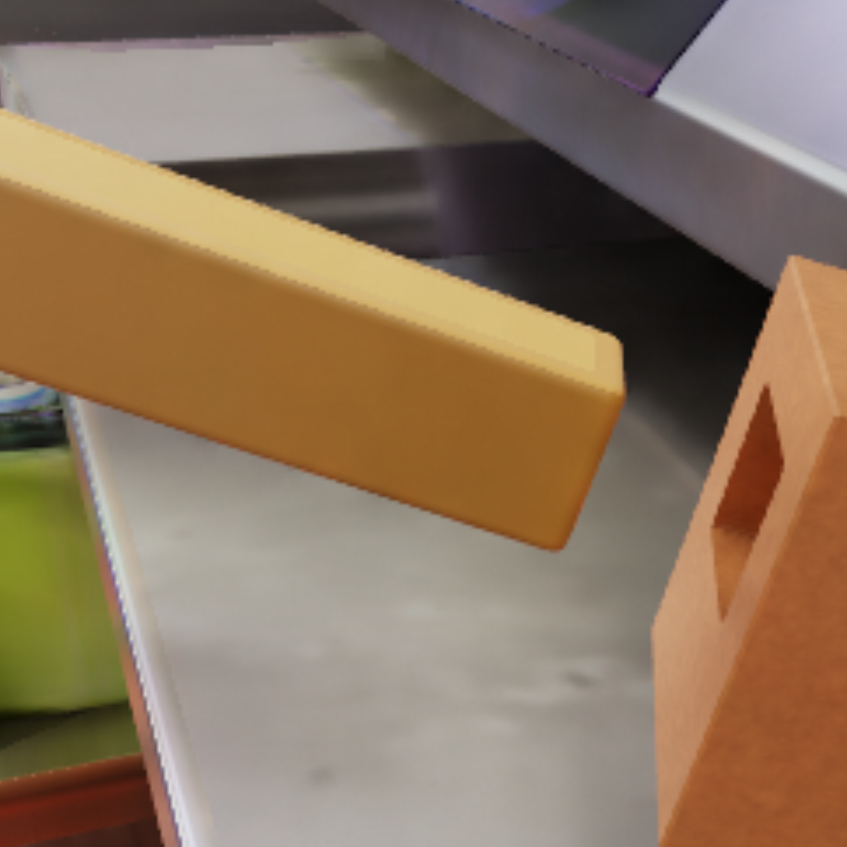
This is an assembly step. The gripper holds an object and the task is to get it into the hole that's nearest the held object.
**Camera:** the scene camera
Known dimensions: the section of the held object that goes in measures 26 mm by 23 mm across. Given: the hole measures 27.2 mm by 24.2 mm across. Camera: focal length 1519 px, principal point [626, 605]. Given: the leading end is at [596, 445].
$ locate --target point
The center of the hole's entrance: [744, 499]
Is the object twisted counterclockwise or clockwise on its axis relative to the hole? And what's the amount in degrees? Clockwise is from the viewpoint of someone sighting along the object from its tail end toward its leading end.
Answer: counterclockwise, 5.0 degrees

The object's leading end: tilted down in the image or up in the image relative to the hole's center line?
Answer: down

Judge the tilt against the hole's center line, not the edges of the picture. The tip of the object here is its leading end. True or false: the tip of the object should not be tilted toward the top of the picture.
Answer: False

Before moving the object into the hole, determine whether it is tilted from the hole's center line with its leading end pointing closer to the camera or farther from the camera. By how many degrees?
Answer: farther, 2.2 degrees

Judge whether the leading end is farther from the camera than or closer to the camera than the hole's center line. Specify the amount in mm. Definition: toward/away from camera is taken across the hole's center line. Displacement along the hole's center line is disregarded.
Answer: Unclear from this view: probably between 8 mm closer and 2 mm farther. A closer look or another angle would help.

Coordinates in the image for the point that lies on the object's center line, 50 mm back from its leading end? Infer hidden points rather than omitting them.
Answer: [217, 312]

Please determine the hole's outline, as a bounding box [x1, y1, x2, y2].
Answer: [710, 377, 785, 628]

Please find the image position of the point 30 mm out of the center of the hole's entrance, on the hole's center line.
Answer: [524, 439]

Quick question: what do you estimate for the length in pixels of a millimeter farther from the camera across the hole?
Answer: 1.6

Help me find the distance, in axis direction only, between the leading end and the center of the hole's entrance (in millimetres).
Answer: 21 mm

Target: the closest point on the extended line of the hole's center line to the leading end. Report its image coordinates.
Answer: [593, 458]

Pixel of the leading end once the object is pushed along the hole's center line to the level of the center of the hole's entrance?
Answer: [748, 486]

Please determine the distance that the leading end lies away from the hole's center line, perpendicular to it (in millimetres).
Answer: 2 mm

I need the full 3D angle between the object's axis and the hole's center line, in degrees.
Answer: 4.5 degrees
